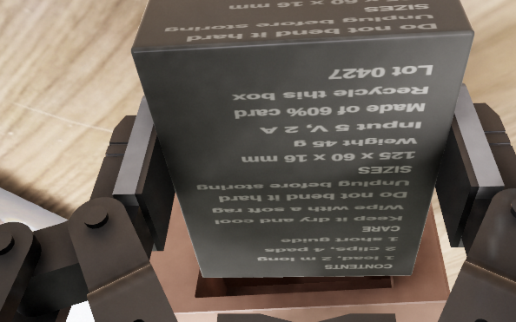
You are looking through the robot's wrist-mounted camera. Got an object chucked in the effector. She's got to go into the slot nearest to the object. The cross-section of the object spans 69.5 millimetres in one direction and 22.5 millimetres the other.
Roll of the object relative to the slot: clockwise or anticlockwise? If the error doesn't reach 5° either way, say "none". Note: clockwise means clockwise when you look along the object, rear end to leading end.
none
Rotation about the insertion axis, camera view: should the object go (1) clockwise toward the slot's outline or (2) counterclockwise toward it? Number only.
1
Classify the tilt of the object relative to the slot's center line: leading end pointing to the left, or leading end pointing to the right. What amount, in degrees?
left, 8°
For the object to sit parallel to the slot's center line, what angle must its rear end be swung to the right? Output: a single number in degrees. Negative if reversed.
-8
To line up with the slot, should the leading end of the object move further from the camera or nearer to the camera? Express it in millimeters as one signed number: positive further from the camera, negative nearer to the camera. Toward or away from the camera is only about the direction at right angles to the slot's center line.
3.6
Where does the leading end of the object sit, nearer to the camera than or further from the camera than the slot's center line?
nearer
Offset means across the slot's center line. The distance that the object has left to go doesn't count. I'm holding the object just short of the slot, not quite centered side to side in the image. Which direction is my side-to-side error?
Rightward.
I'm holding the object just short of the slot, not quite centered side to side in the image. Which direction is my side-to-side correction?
Leftward.
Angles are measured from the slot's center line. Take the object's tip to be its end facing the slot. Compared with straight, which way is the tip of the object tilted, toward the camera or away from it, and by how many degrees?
Away from the camera, 3°
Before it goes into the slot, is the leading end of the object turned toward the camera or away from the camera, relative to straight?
away
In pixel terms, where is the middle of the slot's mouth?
(291, 263)
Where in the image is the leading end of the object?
(304, 248)
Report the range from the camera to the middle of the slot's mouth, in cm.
19.1 cm
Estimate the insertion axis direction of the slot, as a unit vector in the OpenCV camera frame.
[0.22, 0.68, 0.70]
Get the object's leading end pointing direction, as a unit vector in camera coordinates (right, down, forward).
[0.08, 0.68, 0.73]
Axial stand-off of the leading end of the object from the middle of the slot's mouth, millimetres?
11.4 mm
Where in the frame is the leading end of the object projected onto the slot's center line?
(285, 245)
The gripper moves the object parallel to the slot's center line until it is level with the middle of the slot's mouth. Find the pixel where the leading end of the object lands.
(309, 266)
